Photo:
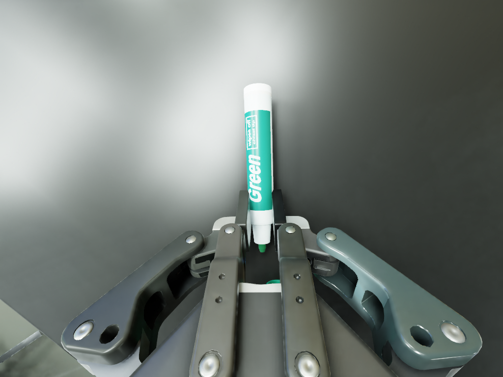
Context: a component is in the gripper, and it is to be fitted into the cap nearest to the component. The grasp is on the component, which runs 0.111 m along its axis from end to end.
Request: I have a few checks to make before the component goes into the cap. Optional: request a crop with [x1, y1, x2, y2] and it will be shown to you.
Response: [170, 150, 320, 300]
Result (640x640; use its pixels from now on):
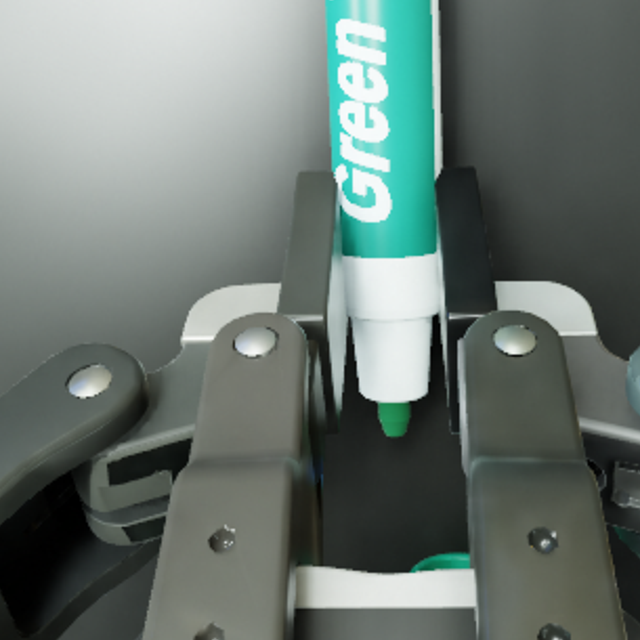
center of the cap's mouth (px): (456, 574)
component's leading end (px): (395, 434)
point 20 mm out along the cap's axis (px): (451, 456)
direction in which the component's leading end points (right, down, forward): [0.03, 1.00, 0.06]
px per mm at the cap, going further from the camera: 3.0
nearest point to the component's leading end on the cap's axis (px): (450, 428)
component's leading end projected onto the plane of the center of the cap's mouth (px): (402, 583)

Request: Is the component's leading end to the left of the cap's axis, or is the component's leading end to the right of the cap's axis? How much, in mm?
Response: left, 9.1 mm

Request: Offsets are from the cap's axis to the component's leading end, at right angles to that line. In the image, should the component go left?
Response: No

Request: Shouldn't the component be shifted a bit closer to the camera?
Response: No

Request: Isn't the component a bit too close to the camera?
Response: Yes

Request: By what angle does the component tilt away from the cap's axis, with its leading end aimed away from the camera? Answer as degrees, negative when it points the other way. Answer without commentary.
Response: 1
